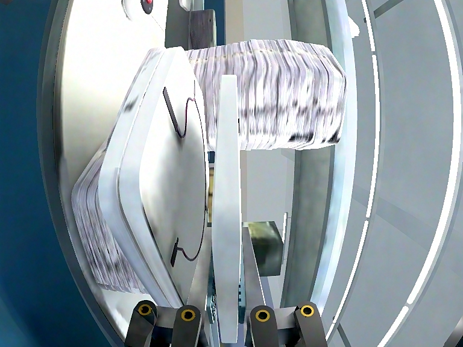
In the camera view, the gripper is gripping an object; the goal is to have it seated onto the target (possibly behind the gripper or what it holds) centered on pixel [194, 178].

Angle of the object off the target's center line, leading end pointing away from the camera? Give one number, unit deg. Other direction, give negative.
-1

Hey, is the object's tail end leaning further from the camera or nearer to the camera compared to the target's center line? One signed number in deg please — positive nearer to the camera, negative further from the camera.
-1

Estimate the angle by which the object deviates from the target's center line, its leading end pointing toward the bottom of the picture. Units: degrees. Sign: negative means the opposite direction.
-1

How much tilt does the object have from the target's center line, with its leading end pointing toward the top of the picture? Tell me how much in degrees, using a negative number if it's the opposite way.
+1

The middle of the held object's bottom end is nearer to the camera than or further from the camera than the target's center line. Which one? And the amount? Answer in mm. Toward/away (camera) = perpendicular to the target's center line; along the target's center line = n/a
Unclear from this view: probably between 6.0 mm nearer and 17.0 mm further. A closer look or another angle would help.

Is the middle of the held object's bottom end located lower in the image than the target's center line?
yes
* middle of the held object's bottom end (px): [223, 209]
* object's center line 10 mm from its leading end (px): [232, 209]
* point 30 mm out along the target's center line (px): [222, 177]
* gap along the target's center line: 30.7 mm
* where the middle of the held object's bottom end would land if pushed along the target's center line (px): [194, 209]
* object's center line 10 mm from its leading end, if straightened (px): [232, 209]
